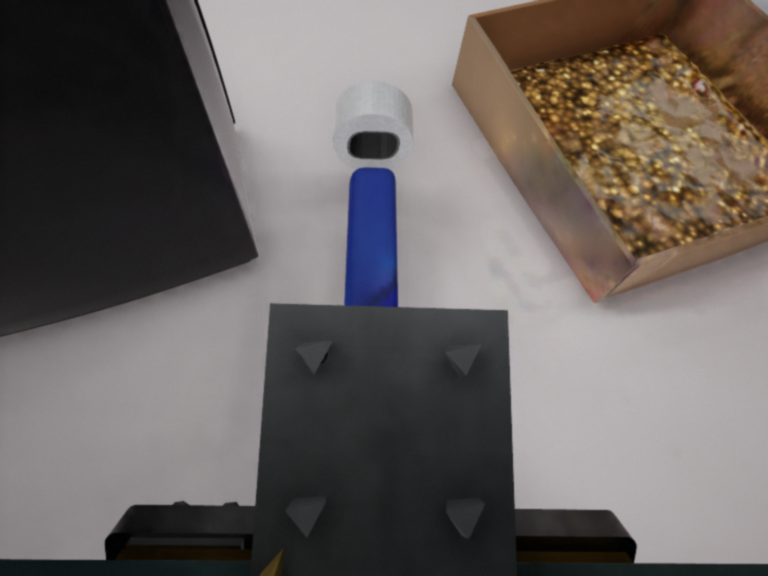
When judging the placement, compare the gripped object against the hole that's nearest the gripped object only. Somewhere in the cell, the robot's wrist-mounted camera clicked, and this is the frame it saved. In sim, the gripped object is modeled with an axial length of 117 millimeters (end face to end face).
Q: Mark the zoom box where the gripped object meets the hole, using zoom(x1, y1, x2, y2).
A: zoom(270, 80, 500, 310)
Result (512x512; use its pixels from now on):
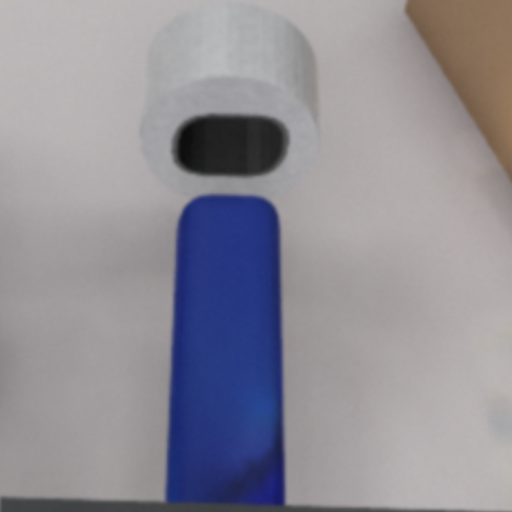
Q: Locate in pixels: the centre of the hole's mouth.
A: (230,146)
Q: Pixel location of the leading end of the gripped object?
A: (228,207)
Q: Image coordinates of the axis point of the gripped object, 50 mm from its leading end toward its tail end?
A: (225,440)
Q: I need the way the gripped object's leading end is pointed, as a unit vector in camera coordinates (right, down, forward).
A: [0.00, -0.88, 0.48]
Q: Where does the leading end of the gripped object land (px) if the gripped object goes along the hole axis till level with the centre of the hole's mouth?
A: (228,171)
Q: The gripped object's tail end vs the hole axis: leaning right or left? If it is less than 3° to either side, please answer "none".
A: none
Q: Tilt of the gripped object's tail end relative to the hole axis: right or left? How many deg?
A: 0°
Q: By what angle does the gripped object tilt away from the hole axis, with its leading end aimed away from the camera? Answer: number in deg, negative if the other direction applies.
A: 1
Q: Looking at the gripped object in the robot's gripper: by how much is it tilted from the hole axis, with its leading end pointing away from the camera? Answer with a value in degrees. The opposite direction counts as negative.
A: 1
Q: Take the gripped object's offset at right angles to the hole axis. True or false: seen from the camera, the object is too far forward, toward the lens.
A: False
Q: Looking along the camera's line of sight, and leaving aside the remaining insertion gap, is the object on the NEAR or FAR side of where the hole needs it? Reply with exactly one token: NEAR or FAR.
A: FAR
